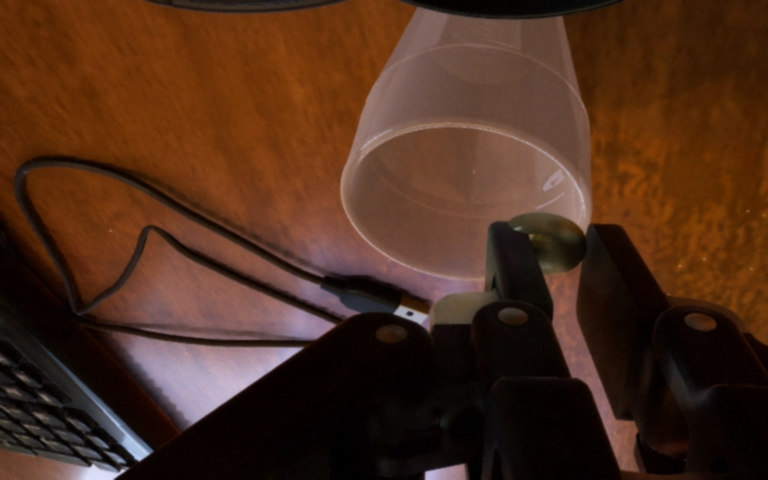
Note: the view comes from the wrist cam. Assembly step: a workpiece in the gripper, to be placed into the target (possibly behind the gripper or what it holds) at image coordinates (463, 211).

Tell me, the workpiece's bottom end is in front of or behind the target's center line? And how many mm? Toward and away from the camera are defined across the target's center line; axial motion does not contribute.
0 mm

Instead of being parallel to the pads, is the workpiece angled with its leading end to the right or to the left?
Right

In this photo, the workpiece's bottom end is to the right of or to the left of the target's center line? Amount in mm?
16 mm right

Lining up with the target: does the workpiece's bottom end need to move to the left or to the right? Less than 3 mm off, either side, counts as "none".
Left

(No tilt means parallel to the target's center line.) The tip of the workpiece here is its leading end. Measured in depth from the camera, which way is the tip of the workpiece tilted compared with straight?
Toward the camera

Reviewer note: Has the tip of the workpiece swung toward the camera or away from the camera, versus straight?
The tip has swung 7° toward the camera.

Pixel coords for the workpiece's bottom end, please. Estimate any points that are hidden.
(543, 229)

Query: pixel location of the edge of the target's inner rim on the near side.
(467, 129)

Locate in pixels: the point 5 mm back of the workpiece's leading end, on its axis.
(541, 251)

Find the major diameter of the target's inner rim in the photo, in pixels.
233

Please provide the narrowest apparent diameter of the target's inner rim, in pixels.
146

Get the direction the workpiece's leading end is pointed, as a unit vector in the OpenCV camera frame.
[0.18, -0.86, 0.48]

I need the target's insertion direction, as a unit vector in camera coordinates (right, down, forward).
[0.17, -0.79, 0.59]

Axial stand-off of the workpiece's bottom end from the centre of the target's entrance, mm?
3 mm

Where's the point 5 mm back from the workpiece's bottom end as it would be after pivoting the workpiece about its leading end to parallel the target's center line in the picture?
(541, 249)

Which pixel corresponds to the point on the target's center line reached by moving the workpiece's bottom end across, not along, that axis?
(461, 221)

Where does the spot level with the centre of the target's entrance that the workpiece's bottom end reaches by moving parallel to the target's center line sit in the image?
(544, 218)
